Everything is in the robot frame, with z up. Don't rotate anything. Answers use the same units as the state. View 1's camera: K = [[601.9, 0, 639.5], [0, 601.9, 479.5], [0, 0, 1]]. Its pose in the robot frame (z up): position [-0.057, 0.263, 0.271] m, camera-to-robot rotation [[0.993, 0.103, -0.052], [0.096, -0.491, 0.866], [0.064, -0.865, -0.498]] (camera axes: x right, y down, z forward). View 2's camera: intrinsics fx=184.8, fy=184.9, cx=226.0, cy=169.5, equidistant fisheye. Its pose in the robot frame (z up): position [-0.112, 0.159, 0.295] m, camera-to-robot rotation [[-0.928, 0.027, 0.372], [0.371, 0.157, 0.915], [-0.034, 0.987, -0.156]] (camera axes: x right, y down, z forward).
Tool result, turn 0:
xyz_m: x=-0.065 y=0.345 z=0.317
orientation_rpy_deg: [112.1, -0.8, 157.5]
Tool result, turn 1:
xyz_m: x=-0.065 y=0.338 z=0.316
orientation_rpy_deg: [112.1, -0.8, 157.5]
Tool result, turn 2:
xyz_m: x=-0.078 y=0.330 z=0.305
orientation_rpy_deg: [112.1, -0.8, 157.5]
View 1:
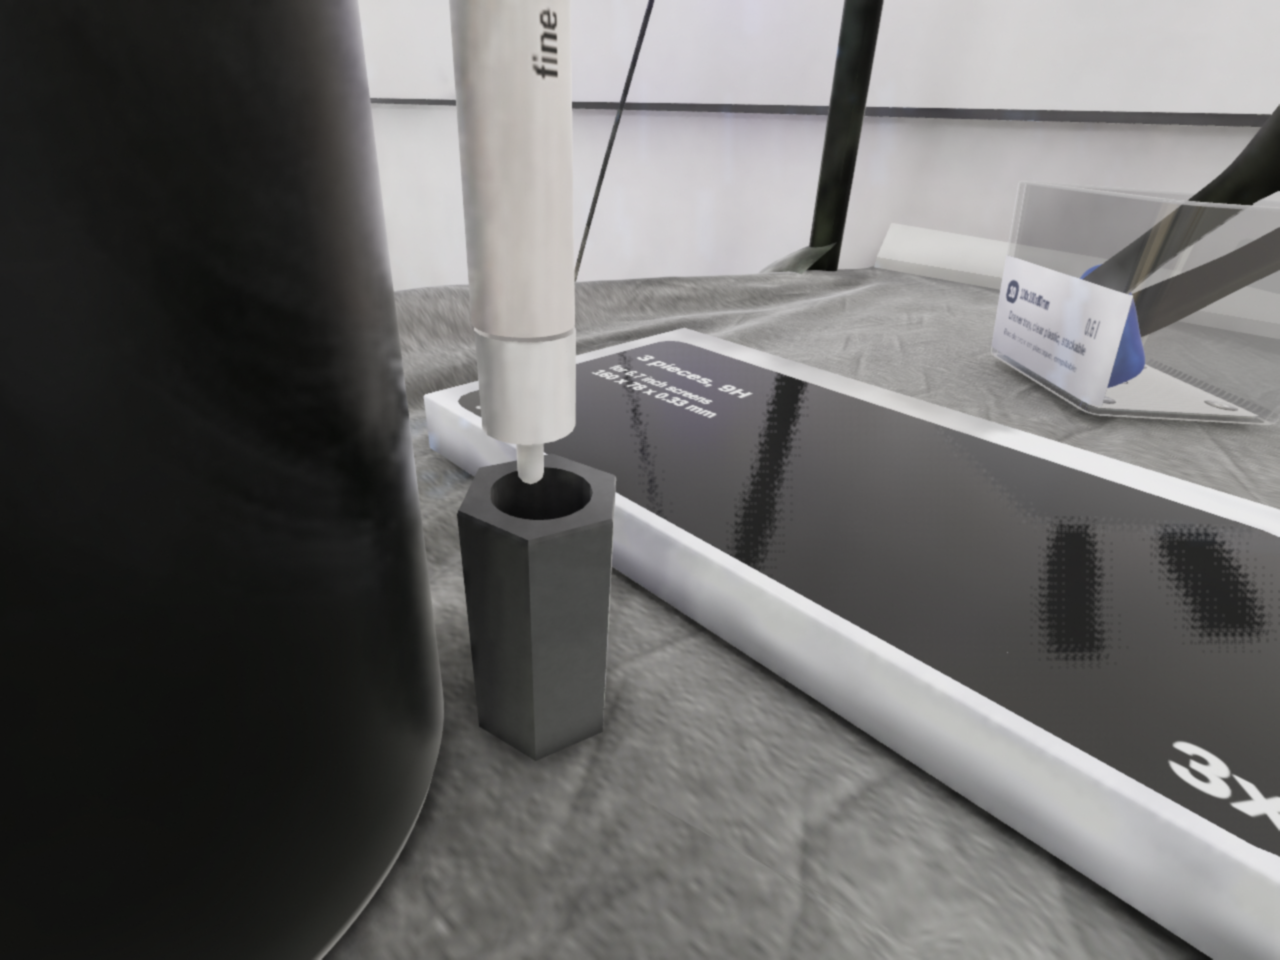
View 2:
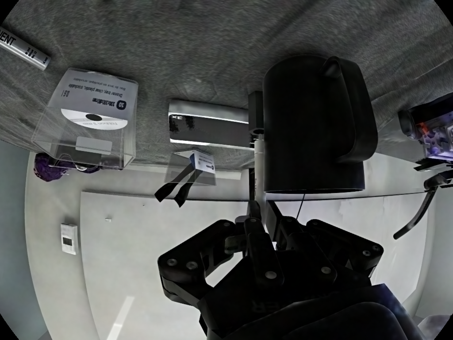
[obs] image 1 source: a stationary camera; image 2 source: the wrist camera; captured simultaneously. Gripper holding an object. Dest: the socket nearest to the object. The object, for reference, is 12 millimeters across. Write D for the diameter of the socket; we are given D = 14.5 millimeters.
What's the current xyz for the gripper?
x=-0.078 y=0.330 z=0.305

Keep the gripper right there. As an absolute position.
x=-0.078 y=0.330 z=0.305

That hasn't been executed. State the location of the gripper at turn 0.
x=-0.065 y=0.345 z=0.317
